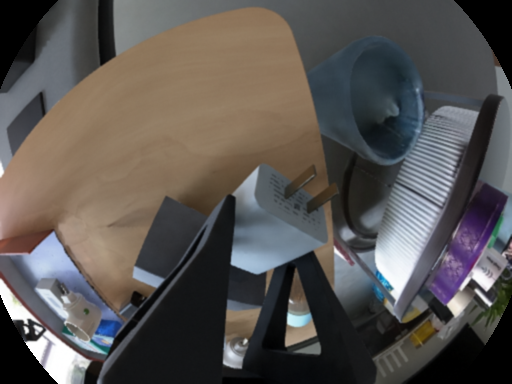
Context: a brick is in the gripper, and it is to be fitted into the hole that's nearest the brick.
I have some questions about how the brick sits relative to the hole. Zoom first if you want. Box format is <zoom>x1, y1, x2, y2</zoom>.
<zoom>130, 100, 390, 360</zoom>
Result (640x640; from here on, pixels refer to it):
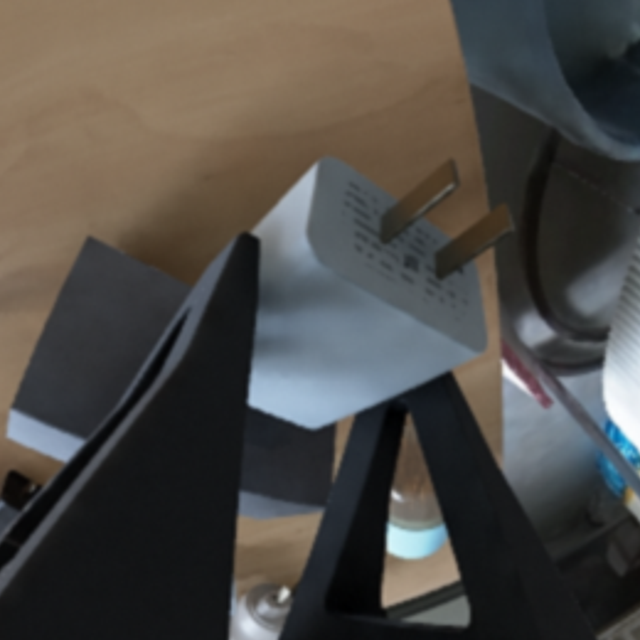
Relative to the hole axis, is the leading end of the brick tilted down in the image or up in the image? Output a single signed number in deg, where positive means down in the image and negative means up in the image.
0
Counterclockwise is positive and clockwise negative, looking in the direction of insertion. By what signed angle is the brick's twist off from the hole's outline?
-3°
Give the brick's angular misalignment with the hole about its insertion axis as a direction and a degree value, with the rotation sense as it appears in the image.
clockwise 3 deg
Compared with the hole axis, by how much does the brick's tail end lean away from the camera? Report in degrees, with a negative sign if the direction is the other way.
0
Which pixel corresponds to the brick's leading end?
(259,359)
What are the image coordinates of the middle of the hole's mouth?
(229,389)
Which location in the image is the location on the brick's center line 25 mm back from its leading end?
(325,314)
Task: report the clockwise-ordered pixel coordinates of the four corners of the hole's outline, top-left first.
(171,318), (298,372), (289,455), (145,408)
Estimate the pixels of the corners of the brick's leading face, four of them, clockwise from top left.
(199,280), (331,348), (322,434), (168,371)
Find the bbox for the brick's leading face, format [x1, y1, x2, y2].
[168, 280, 331, 434]
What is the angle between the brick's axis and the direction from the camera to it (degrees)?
37
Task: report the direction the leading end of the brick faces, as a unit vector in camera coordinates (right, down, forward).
[-0.58, 0.54, 0.61]
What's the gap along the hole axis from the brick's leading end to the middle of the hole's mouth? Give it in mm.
18 mm
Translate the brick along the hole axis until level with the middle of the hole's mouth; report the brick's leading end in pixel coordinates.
(226,381)
